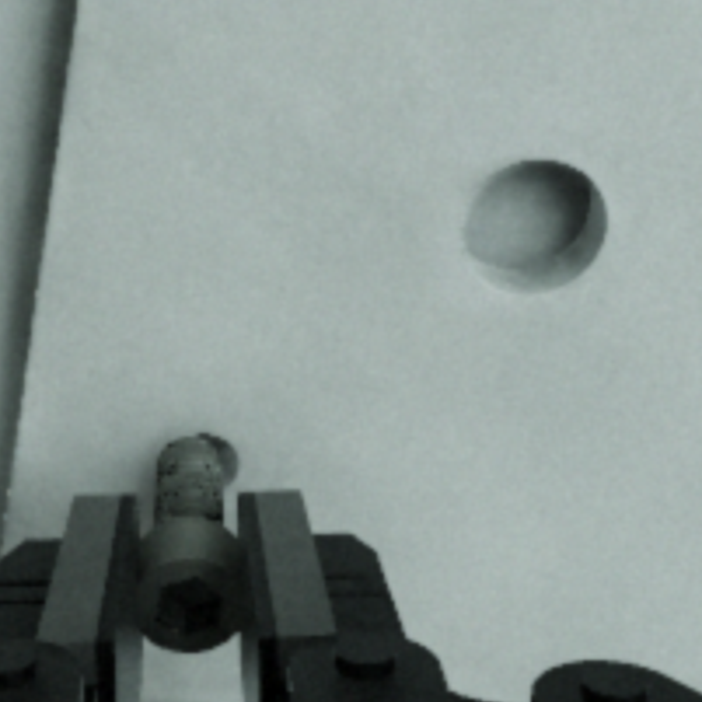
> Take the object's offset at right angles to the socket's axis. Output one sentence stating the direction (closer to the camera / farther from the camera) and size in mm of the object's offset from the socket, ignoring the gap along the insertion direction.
The object is 1.8 mm closer to the camera.
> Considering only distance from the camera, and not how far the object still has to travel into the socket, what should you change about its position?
Move it farther from the camera
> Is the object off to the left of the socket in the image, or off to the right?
It's off to the left.
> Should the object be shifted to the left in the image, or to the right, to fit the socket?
It should be shifted to the right.
